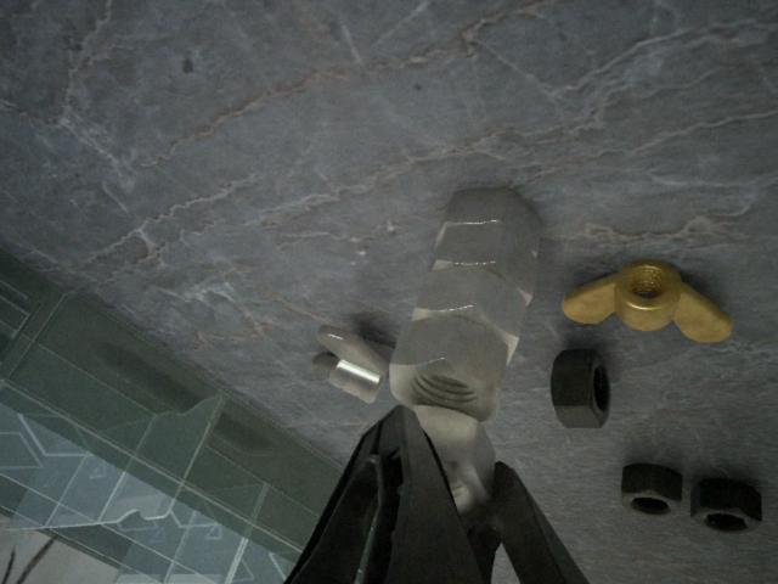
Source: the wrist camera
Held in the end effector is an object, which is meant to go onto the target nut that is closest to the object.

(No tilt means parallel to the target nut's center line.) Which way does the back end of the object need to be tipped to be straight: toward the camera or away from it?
The back end needs to be tipped away from the camera.
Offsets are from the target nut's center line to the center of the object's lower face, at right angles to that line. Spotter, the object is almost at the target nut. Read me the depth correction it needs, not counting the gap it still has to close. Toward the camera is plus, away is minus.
+11 mm
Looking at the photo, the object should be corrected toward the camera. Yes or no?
Yes
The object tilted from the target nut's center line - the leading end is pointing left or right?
left
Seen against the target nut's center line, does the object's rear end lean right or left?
right
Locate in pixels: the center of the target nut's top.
[442, 397]
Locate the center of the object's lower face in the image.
[437, 436]
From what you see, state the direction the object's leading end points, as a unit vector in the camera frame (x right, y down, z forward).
[0.19, -0.70, 0.69]
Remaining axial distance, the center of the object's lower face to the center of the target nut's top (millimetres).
4 mm
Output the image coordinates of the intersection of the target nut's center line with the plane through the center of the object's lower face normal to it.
[438, 412]
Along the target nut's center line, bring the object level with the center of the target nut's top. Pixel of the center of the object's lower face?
[441, 422]
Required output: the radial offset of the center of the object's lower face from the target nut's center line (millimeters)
11
